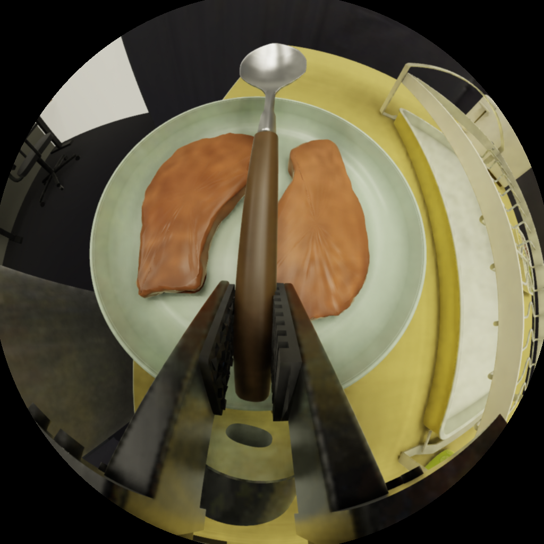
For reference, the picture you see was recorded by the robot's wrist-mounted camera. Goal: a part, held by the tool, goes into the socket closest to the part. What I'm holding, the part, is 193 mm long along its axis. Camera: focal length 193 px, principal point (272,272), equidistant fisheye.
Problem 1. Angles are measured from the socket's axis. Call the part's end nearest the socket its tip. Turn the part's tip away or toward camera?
toward

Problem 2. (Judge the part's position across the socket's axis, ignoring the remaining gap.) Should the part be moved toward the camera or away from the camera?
toward the camera

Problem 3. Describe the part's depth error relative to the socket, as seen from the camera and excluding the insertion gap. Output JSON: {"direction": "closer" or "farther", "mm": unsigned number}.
{"direction": "farther", "mm": 2.3}

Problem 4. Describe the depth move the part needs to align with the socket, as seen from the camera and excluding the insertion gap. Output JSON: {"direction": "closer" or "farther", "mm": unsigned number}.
{"direction": "closer", "mm": 2.3}

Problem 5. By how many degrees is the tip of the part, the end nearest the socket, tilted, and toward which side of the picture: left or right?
10° to the right

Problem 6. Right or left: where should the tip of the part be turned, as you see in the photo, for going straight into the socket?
left

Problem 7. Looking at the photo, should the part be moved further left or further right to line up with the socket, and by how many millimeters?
Further right, 2.3 mm
